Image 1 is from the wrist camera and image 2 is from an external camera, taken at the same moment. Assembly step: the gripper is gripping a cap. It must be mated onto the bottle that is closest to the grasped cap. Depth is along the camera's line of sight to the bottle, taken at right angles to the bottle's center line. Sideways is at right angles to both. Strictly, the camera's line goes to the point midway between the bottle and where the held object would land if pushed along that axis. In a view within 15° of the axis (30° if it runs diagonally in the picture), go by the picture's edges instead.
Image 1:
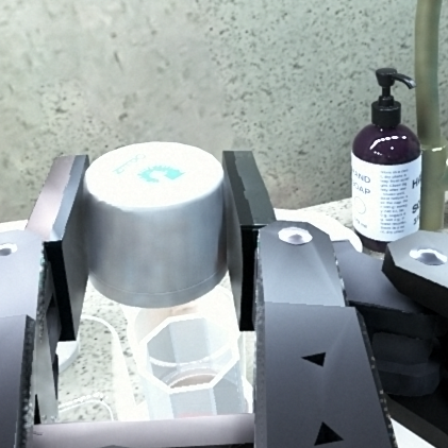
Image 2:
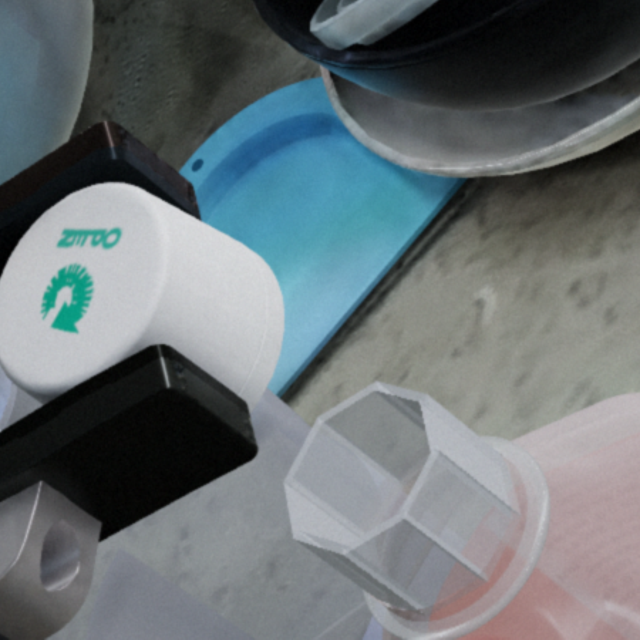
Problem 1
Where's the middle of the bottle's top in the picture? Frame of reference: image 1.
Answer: (188, 350)
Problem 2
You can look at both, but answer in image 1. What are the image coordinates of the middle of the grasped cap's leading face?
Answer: (158, 259)
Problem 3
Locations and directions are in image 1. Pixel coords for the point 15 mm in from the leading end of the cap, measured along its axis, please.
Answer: (155, 203)
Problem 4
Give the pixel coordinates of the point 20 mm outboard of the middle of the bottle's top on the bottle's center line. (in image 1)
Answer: (177, 288)
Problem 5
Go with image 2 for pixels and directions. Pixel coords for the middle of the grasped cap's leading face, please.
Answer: (187, 355)
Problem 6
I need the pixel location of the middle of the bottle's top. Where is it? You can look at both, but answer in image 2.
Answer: (359, 467)
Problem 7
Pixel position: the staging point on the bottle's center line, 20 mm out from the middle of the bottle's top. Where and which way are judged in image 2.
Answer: (271, 399)
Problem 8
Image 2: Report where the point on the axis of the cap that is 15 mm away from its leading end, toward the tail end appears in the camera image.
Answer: (115, 310)
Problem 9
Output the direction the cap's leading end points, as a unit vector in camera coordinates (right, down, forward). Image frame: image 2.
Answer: [0.58, 0.40, 0.71]
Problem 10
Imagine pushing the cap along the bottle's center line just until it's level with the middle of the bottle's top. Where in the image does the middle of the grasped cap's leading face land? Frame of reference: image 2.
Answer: (333, 465)
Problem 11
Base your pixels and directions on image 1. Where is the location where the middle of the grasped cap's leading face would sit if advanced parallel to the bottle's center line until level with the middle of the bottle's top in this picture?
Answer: (178, 364)
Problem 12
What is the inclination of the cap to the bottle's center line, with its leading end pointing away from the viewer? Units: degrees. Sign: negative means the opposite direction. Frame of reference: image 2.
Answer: 5.2
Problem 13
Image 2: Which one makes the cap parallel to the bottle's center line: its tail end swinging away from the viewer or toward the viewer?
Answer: away
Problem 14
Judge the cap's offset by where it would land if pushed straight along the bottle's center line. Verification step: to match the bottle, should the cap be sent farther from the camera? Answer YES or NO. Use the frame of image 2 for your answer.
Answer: NO
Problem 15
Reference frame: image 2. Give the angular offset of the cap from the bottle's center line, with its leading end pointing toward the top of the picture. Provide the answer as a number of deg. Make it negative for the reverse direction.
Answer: 3.9
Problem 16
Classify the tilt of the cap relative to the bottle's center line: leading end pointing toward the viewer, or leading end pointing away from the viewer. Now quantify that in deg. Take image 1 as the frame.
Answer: 1.4 degrees away
